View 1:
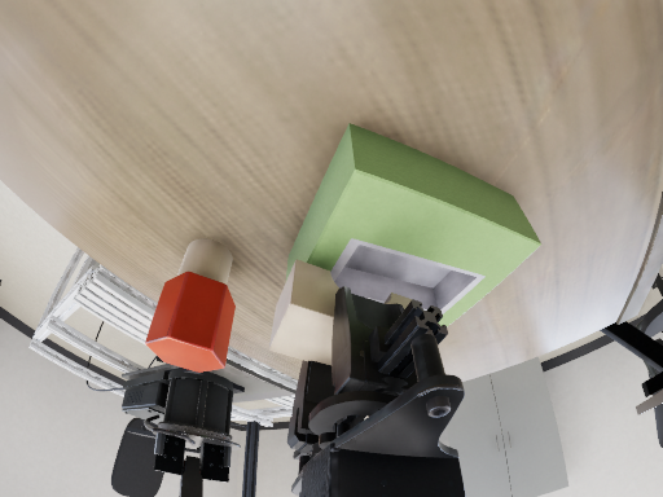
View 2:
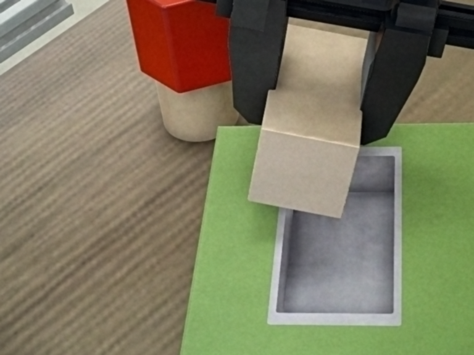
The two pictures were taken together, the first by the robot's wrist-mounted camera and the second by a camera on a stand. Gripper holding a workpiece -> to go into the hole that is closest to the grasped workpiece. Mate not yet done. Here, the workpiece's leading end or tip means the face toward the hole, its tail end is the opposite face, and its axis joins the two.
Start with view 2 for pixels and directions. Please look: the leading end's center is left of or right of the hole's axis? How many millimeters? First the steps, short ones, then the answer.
Leading end at [302, 151], hole at [338, 229]
Gap along the axis ≈ 9.8 mm
Pushed straight in, it lands at [304, 172]
Its miss has a component of 29.4 px left
Scale that way ≈ 3.07 px/mm
Offset = 29.4 / 3.07 = 9.6 mm
=> 9.6 mm left
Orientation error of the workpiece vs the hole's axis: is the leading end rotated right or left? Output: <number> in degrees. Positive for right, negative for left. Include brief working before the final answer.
Leading end at [302, 151]
20 mm back along its center line: [313, 101]
If it were straight, that would be at [298, 105]
The difference has a component of 15.6 px right
At about 3.14 px/mm, that's 15.6 / 3.14 = 5.0 mm
Its tail end leans asin(5.0 / 20) = 14° that way, so its leading end points left
=> -14
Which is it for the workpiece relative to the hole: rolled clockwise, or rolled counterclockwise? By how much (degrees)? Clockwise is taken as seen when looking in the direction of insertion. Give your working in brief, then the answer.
Across its leading end, its midline runs from [258, 142] to [346, 159]
Matched to the hole, that would run from [258, 143] to [346, 158]
So it's rolled about 2° clockwise
=> 2 deg clockwise
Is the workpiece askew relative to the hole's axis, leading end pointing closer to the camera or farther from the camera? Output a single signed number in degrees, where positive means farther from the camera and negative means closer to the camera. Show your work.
Leading end at [302, 151]
20 mm back along its center line: [313, 101]
If it were straight, that would be at [298, 105]
The difference has a component of 3.7 px farther from the camera
At about 2.03 px/mm, that's 3.7 / 2.03 = 1.8 mm
Its tail end leans asin(1.8 / 20) = 5° that way, so its leading end points closer to the camera
=> -5
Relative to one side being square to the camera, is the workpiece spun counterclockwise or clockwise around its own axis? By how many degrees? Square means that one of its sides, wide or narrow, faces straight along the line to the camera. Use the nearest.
3 deg counterclockwise
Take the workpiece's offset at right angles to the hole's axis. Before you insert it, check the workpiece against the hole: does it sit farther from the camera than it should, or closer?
Farther
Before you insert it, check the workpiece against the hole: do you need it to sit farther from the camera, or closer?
Closer
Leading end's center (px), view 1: [348, 303]
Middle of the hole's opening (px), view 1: [405, 283]
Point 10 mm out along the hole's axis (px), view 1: [408, 300]
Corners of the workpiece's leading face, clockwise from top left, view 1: [296, 258], [419, 301], [389, 339], [276, 304]
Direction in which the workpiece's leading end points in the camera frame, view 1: [0.01, -0.53, 0.85]
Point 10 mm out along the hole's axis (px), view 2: [337, 207]
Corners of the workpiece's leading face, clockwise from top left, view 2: [268, 90], [351, 106], [341, 219], [247, 201]
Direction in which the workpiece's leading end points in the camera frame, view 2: [-0.14, 0.78, 0.61]
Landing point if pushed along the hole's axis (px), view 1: [347, 287]
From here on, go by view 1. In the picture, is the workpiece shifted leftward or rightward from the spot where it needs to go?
It's shifted leftward.
